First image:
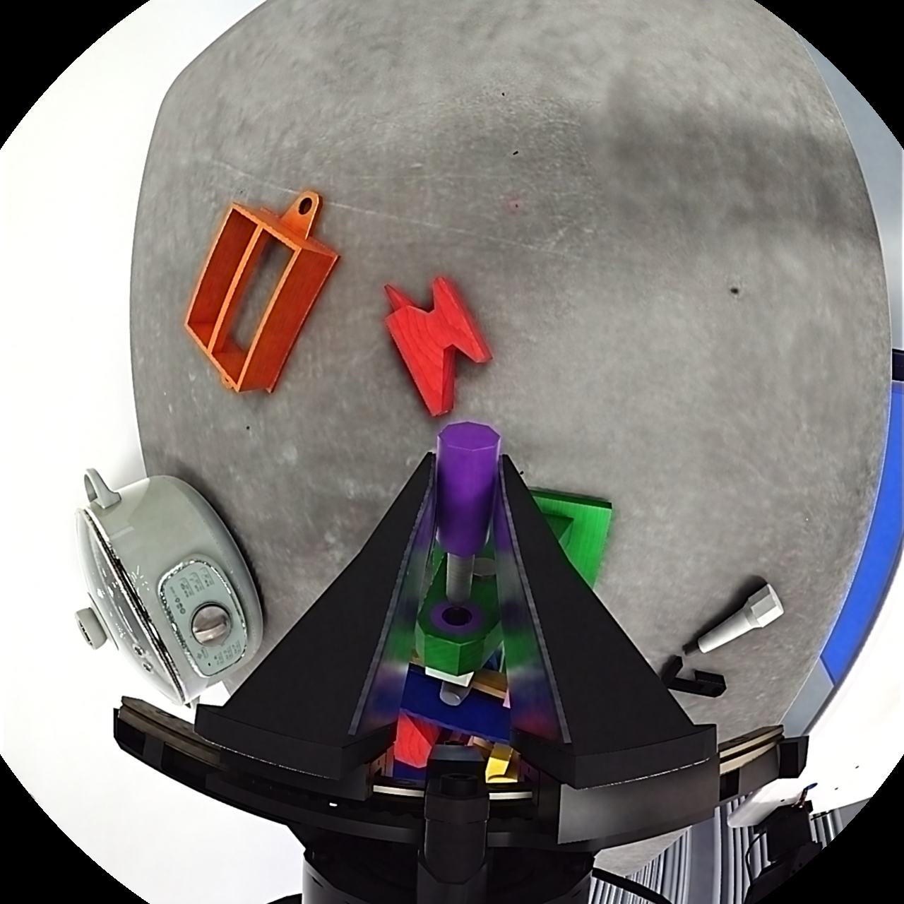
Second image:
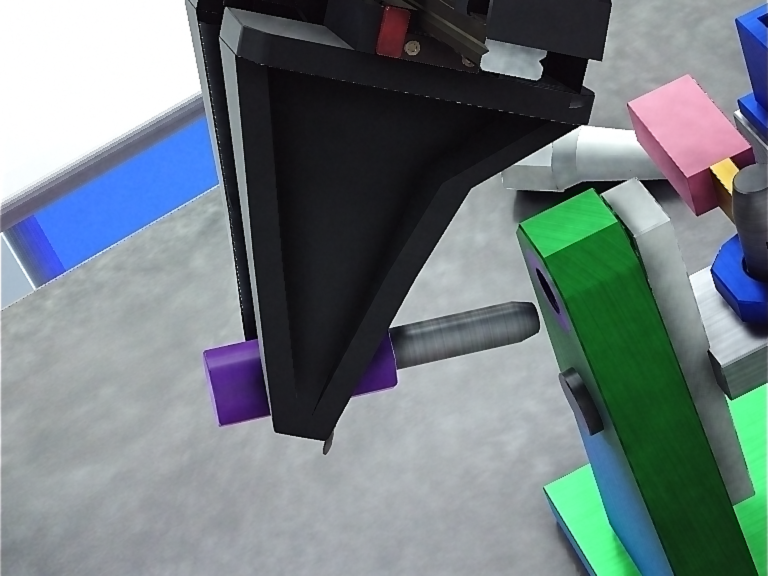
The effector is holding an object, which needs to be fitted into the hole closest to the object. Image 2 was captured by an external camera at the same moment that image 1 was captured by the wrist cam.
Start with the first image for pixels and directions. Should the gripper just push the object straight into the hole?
No. Swing the object's back end 16 degrees further from the camera, pivoting on its leading end. Move the object 4 mm nearer to the camera. Then push it straight in.
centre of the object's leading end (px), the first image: [457, 600]
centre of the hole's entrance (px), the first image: [456, 616]
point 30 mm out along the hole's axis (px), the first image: [461, 539]
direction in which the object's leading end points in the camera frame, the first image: [-0.04, 0.86, 0.50]
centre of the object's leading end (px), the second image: [535, 317]
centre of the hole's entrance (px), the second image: [548, 290]
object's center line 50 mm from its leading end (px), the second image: [278, 374]
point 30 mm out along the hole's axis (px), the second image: [408, 364]
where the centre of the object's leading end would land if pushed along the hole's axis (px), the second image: [555, 306]
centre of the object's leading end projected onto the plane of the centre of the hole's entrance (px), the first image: [457, 609]
